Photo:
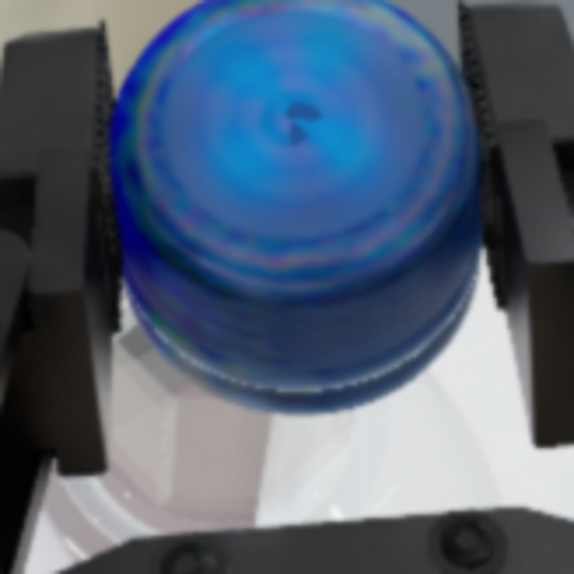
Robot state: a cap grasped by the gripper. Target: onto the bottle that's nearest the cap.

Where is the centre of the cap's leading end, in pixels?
(299, 241)
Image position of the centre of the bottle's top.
(226, 290)
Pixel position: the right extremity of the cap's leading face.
(481, 254)
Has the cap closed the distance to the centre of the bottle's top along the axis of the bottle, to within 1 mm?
No
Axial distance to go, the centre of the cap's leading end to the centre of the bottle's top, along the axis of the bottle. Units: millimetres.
10.6 mm
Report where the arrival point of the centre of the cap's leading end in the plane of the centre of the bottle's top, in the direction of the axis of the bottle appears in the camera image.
(290, 323)
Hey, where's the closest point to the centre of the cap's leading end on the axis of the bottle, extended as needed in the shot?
(233, 209)
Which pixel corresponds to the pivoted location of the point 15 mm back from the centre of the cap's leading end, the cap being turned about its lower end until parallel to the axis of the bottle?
(312, 118)
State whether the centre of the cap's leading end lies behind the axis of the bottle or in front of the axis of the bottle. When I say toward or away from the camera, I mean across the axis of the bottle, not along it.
In front
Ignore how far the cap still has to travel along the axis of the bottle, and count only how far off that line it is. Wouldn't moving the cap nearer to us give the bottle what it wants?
No
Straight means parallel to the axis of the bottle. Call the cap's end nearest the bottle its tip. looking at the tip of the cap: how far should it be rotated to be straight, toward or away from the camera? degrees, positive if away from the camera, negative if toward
-7°
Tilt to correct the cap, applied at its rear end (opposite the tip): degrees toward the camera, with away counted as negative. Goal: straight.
-7°
